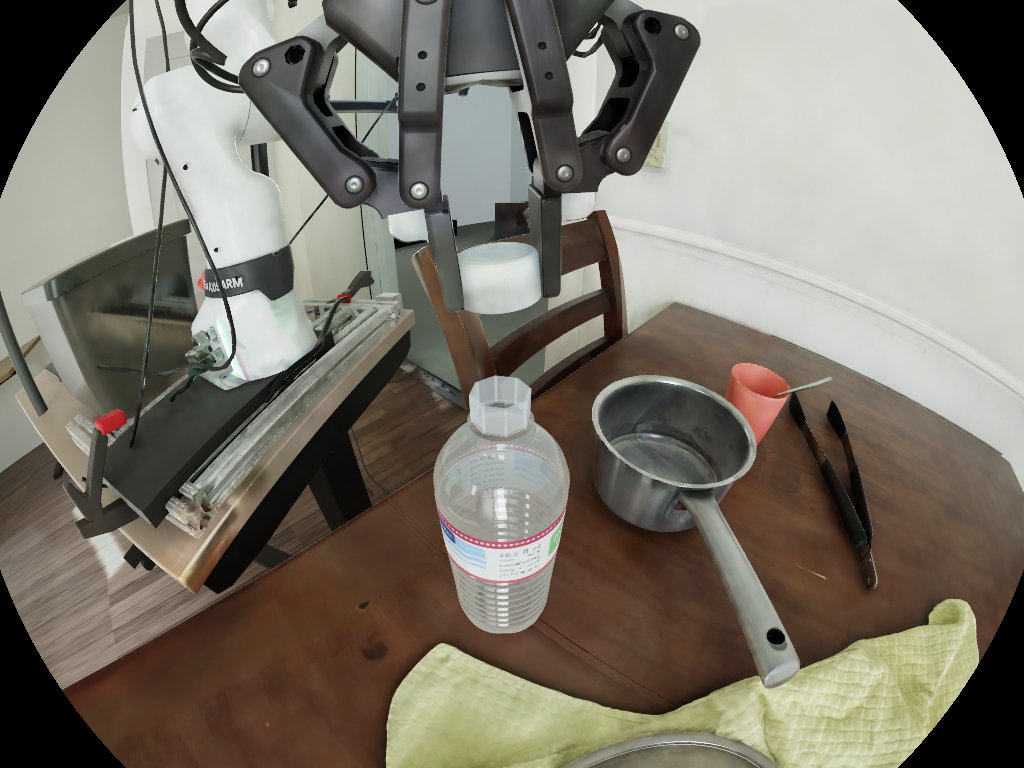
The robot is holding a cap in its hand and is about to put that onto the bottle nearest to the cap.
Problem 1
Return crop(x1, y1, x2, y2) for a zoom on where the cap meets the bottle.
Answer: crop(340, 220, 580, 460)
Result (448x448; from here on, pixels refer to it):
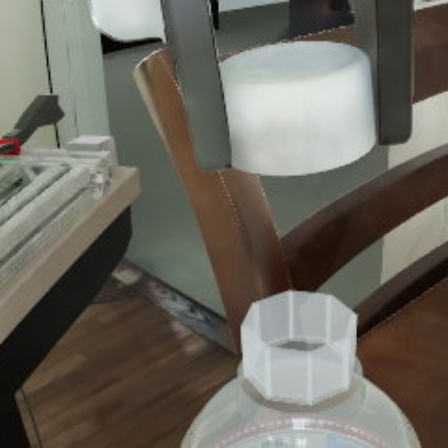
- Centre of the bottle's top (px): [300, 320]
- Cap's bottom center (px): [298, 142]
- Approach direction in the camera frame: [-0.01, 0.84, 0.55]
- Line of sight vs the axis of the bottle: 56°
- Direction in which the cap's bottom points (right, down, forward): [0.08, 0.80, 0.59]
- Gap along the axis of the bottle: 36.7 mm
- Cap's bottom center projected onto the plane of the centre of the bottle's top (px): [299, 302]
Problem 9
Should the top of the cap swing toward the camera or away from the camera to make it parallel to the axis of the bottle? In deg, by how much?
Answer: Away, 3°
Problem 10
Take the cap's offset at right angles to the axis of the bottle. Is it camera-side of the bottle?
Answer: No.
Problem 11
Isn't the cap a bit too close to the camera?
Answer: No
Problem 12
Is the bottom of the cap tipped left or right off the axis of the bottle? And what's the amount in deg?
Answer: Right, 6°
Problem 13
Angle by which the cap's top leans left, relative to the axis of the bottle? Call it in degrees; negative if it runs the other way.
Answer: 6
